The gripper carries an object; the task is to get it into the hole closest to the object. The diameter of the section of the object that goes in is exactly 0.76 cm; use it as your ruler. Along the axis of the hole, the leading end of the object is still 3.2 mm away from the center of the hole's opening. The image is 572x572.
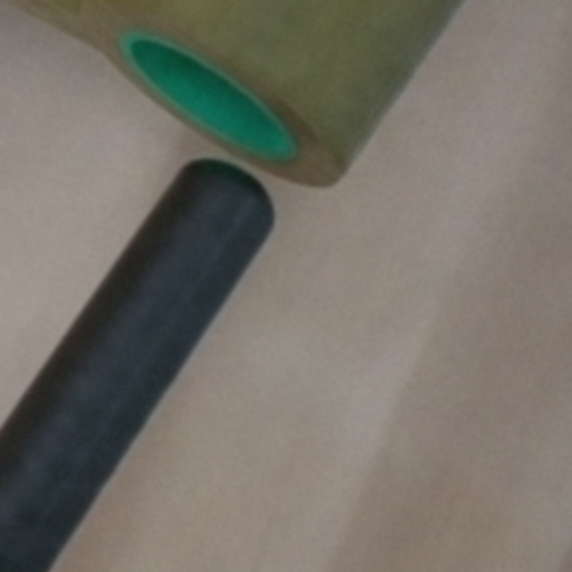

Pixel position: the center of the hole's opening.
(207, 97)
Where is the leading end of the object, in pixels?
(242, 174)
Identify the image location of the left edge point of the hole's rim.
(130, 45)
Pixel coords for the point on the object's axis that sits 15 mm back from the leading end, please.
(112, 367)
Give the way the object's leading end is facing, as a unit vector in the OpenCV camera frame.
[0.56, -0.82, 0.14]
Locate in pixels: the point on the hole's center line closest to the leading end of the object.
(178, 138)
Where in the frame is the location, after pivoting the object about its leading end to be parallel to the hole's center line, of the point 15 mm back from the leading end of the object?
(107, 369)
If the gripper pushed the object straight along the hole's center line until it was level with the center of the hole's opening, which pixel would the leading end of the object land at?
(271, 133)
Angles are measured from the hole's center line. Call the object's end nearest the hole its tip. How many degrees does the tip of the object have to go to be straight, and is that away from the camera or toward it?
8°, toward the camera
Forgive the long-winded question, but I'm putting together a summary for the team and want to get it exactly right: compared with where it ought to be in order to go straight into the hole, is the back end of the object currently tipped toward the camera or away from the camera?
Toward
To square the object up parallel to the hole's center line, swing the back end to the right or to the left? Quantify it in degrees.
1 degree left
